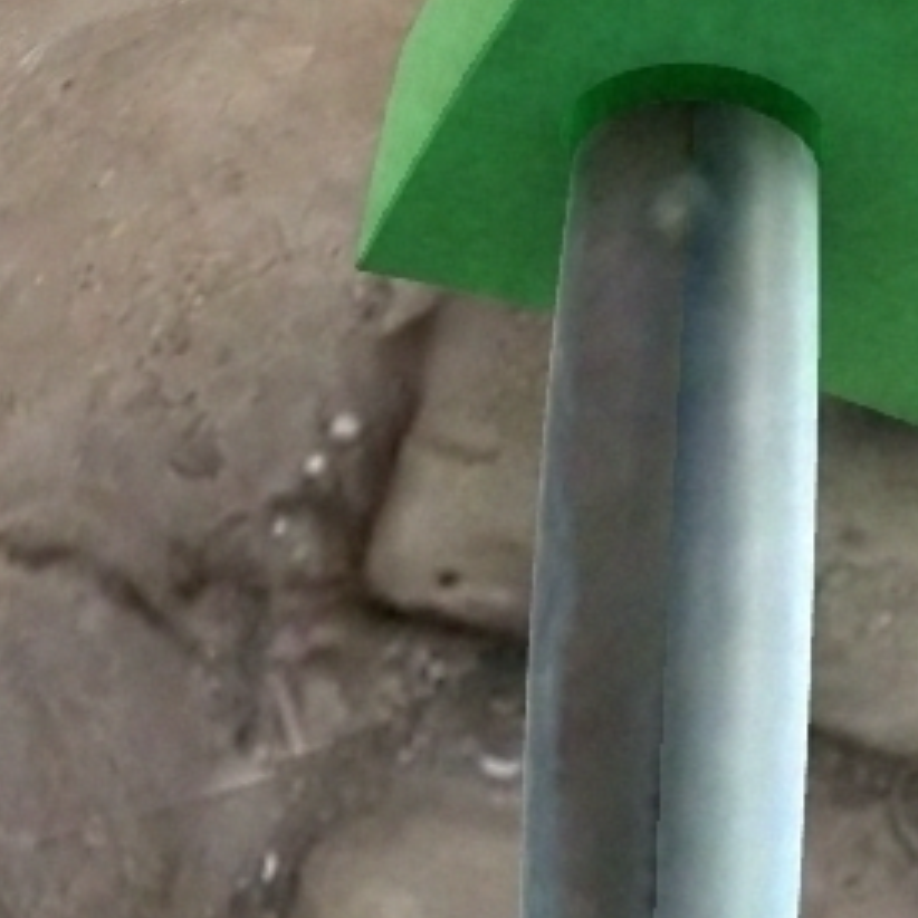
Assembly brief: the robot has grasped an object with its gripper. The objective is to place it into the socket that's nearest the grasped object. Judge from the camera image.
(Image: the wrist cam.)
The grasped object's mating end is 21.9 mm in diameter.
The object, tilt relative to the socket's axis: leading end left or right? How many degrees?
Left, 1°
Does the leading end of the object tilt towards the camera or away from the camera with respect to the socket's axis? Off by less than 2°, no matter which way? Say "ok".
ok
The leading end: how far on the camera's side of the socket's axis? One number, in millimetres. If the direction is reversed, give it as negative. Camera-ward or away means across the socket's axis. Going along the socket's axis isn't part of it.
-3
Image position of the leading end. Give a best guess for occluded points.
(695, 168)
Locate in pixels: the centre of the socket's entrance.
(695, 145)
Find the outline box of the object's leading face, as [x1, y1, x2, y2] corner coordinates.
[573, 94, 817, 229]
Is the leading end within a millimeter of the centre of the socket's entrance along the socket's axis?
Yes
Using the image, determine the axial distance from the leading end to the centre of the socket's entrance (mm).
1 mm
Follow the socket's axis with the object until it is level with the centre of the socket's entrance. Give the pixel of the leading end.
(695, 162)
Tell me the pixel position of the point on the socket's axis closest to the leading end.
(695, 151)
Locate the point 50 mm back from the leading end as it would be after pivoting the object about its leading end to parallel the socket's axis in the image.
(664, 726)
